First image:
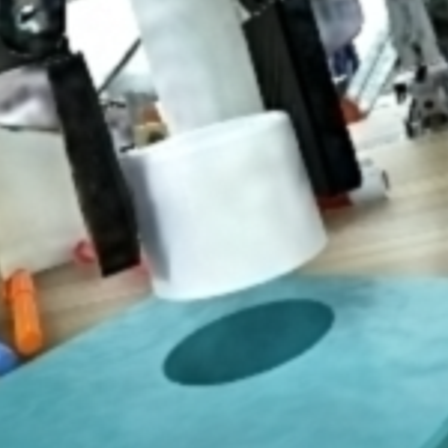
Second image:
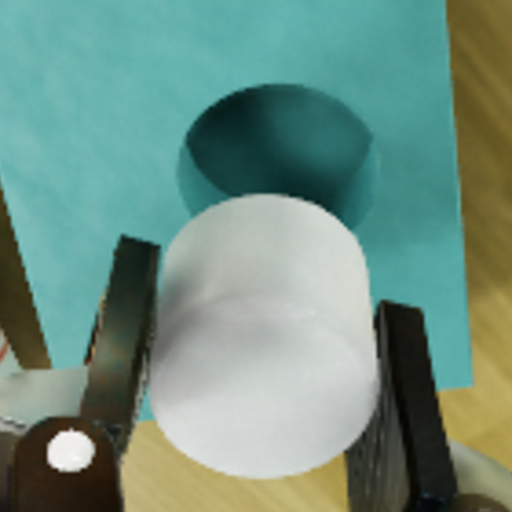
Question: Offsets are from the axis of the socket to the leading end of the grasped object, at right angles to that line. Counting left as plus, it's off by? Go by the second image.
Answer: 2.2 mm

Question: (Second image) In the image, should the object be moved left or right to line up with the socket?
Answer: Right

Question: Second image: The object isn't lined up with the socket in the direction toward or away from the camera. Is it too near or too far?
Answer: Too far
